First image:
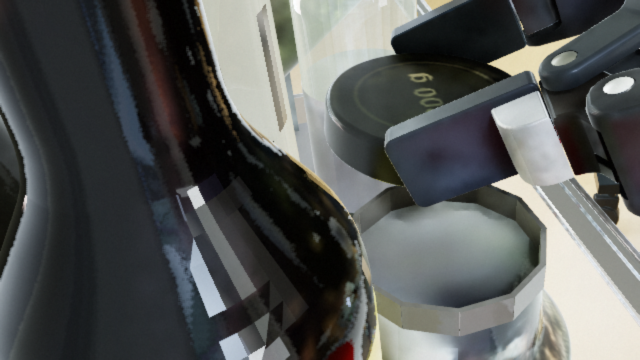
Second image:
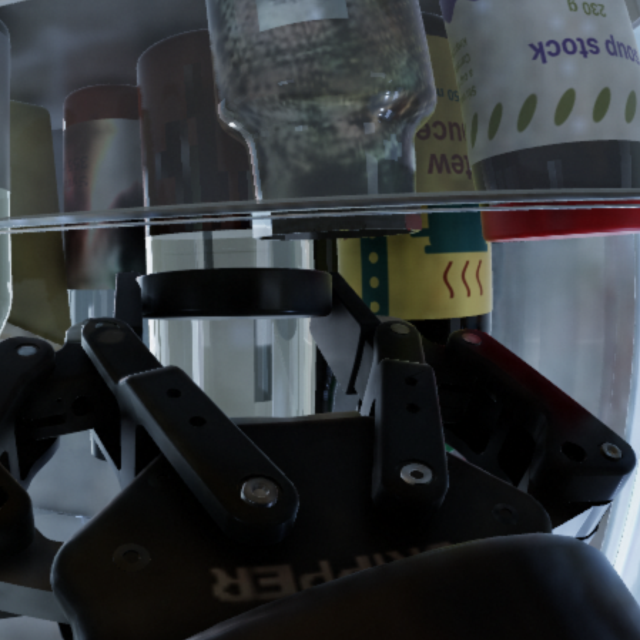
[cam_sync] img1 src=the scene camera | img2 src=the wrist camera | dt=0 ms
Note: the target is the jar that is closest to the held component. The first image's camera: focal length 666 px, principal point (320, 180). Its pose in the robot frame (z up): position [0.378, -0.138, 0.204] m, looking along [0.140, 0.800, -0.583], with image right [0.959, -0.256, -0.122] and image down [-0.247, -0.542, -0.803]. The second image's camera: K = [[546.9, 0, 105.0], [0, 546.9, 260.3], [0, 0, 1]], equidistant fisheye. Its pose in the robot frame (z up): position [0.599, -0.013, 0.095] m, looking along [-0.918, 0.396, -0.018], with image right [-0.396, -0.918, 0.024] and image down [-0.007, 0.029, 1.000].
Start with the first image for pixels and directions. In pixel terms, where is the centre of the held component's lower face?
(425, 131)
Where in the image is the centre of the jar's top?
(443, 235)
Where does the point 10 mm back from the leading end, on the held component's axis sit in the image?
(428, 100)
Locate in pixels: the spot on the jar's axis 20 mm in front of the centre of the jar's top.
(442, 173)
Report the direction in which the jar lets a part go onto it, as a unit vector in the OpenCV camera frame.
[0.12, 0.80, 0.58]
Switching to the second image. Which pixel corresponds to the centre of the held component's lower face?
(233, 278)
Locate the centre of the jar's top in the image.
(337, 236)
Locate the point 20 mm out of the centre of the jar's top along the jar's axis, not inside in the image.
(338, 302)
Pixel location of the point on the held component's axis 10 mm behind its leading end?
(233, 311)
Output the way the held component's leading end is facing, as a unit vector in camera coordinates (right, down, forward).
[0.01, -0.99, 0.12]
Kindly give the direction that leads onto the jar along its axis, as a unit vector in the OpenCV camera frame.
[-0.02, -1.00, 0.02]
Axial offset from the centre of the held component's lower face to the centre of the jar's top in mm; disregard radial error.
11.8 mm
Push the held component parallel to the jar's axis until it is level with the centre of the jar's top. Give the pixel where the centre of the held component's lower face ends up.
(232, 238)
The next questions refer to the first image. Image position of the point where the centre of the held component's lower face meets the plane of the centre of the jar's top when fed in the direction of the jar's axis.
(427, 164)
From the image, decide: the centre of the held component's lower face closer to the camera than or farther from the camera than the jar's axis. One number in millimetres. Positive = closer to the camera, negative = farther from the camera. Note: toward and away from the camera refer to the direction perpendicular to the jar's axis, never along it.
-32.3
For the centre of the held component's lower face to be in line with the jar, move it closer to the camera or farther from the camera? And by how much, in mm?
Closer, 32.3 mm
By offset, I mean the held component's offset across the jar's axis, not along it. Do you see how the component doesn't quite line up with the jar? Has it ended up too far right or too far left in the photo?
It's ended up too far left.
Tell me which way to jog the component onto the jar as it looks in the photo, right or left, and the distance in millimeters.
Right, 4.0 millimeters
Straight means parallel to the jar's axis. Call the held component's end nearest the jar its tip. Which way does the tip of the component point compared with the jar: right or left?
Left
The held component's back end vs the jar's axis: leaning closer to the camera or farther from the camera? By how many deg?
Farther, 2°
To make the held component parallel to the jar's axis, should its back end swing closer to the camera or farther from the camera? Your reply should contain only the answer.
Closer
